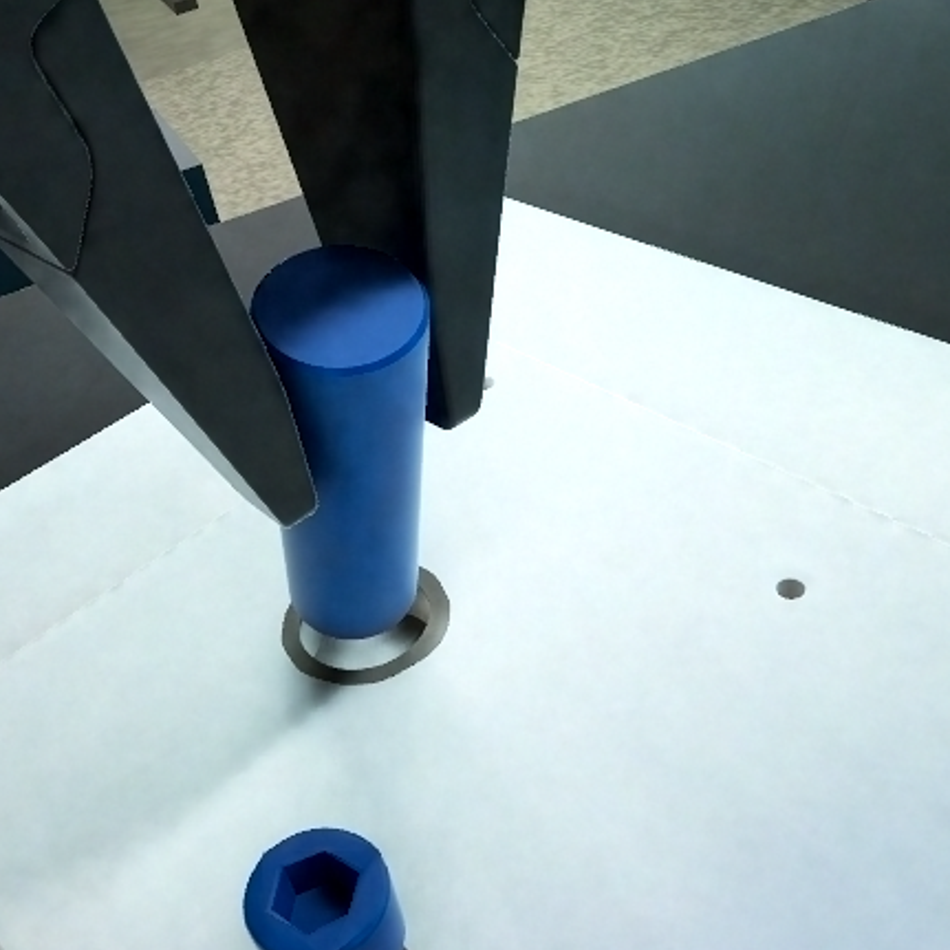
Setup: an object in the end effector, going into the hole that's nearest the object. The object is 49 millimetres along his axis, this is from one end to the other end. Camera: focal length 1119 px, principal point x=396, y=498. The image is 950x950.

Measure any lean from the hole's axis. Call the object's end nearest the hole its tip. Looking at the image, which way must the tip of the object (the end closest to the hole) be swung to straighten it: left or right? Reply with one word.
right
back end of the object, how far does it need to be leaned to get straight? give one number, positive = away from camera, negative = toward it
+16.9°
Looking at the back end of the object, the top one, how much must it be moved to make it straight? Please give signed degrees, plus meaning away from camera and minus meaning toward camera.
+16.9°
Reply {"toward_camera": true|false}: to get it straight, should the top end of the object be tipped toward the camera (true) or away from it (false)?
{"toward_camera": false}
